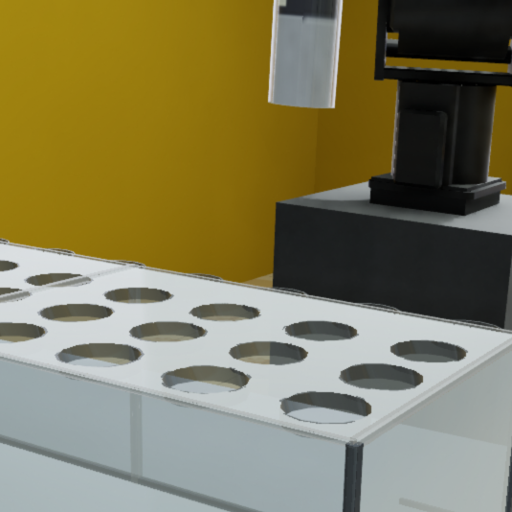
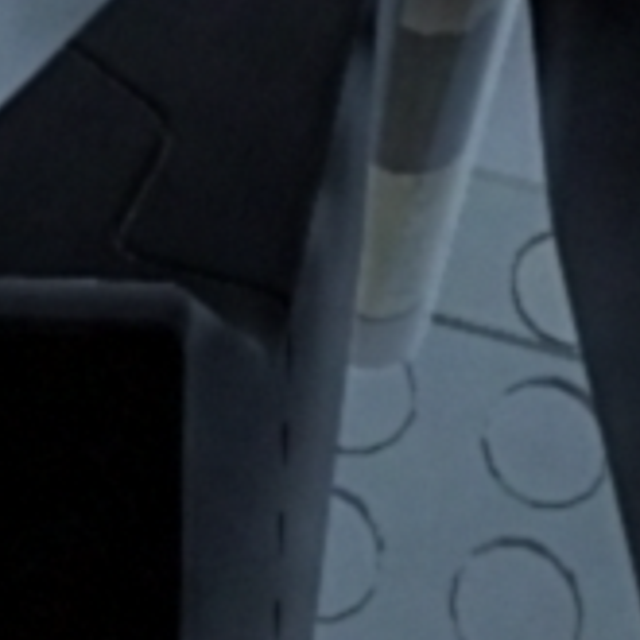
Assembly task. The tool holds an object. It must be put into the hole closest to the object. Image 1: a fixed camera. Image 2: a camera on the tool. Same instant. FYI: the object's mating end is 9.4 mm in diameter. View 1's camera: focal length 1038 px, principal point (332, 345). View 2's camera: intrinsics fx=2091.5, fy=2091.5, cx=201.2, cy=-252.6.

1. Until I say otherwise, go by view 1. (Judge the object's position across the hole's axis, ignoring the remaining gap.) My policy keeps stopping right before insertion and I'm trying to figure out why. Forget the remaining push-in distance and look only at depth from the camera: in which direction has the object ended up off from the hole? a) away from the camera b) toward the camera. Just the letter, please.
a
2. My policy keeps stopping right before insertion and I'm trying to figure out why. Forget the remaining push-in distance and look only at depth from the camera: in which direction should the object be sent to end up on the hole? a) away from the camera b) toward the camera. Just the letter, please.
b
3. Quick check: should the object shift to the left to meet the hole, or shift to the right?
It should shift to the left.
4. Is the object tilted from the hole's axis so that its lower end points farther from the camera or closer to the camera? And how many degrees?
1° farther
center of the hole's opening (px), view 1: (268, 353)
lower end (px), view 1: (301, 104)
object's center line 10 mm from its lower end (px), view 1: (306, 31)
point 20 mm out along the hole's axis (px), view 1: (274, 219)
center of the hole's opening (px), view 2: (353, 387)
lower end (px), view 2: (367, 318)
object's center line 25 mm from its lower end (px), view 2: (390, 204)
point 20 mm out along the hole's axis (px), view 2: (371, 322)
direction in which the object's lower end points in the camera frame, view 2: [0.00, 0.55, 0.84]
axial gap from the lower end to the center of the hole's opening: 36 mm
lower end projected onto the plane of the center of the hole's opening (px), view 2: (335, 437)
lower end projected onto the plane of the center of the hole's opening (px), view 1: (290, 346)
